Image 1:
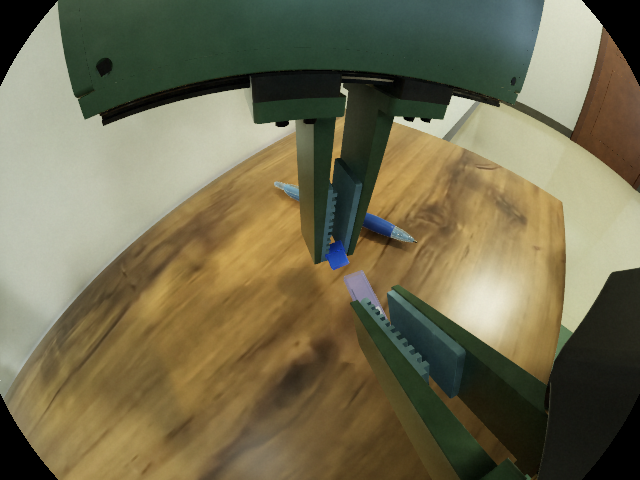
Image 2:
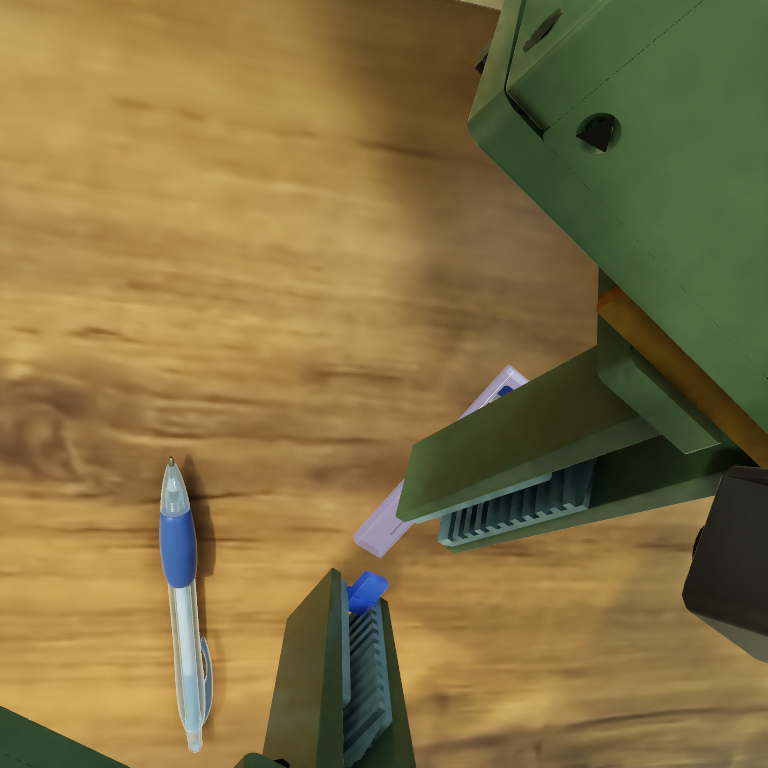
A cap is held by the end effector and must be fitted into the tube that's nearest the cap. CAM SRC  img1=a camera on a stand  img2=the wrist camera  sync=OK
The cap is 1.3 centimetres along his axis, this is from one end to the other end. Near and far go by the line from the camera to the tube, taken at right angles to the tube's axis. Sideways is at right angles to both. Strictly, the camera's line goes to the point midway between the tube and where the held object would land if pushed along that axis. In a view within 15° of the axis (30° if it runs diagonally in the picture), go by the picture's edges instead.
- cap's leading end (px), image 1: (340, 266)
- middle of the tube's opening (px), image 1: (353, 275)
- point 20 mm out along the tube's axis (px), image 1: (339, 246)
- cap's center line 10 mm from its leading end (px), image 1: (333, 249)
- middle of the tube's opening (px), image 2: (367, 546)
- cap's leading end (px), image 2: (377, 577)
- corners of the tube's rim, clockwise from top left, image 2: (354, 535), (377, 549), (379, 557), (355, 543)
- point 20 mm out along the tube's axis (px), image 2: (326, 589)
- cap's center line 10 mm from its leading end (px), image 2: (357, 601)
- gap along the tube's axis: 3.3 mm
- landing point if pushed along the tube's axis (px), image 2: (384, 570)
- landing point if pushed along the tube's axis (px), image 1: (343, 271)
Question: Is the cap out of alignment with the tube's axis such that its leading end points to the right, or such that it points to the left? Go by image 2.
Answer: left
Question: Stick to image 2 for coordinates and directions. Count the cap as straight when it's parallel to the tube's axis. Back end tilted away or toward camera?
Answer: toward
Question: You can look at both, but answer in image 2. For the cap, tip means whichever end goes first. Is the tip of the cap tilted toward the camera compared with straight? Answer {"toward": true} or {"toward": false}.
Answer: {"toward": false}
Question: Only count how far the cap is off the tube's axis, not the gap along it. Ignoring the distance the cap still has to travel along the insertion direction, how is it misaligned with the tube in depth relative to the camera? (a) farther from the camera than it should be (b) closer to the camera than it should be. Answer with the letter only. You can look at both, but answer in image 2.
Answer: b
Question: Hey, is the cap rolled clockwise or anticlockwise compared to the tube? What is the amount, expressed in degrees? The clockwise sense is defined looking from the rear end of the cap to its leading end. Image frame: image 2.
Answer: clockwise, 13 degrees
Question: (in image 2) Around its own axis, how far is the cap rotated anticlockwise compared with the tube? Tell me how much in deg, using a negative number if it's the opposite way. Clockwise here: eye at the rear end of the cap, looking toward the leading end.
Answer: -13
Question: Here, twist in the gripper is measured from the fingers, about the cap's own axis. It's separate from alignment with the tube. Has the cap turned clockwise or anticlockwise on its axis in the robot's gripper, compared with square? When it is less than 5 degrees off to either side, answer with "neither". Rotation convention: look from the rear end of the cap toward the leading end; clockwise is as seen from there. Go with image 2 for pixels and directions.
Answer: clockwise
